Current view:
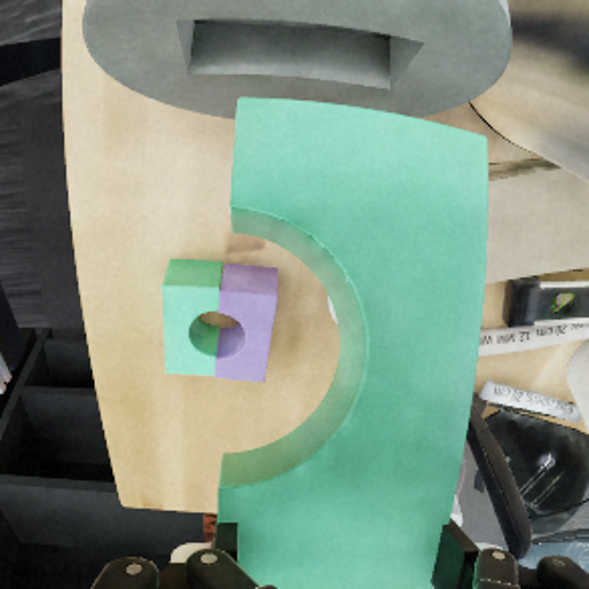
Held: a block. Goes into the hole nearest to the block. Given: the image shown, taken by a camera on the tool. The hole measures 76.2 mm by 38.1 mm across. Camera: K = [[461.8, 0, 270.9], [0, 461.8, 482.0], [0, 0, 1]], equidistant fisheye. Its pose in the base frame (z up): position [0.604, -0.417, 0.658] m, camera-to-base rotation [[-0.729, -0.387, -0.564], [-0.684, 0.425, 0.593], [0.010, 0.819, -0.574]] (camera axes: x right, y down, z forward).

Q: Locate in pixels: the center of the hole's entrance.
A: (296, 51)
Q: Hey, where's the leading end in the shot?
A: (355, 130)
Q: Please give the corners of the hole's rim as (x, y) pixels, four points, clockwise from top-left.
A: (173, 19), (424, 42), (391, 90), (188, 74)
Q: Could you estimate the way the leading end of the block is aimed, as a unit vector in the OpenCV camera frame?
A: [0.05, -0.94, -0.33]
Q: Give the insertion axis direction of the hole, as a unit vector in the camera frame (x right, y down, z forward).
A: [0.05, -0.94, -0.34]
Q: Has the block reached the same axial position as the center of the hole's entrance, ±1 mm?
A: No
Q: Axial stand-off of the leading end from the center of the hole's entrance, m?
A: 0.031 m
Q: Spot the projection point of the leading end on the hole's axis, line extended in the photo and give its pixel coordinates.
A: (292, 126)
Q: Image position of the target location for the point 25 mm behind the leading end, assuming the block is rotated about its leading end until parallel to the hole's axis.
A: (353, 199)
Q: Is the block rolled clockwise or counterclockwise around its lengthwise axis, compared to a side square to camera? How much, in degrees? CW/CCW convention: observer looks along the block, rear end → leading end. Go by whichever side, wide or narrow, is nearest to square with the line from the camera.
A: 12° clockwise
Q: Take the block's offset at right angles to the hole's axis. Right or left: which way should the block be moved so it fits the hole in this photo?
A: left
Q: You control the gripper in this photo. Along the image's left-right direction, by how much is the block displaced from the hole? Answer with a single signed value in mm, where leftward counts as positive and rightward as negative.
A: -20 mm
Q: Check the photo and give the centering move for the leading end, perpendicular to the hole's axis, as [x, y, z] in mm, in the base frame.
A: [14.9, 13.6, -1.6]
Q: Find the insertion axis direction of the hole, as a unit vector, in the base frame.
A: [0.52, -0.64, -0.57]
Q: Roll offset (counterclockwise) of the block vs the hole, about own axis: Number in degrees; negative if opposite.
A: 0
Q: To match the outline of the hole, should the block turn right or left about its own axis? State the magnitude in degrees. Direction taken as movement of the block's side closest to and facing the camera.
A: 0°
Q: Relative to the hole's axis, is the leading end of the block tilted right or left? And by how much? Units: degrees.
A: 0°
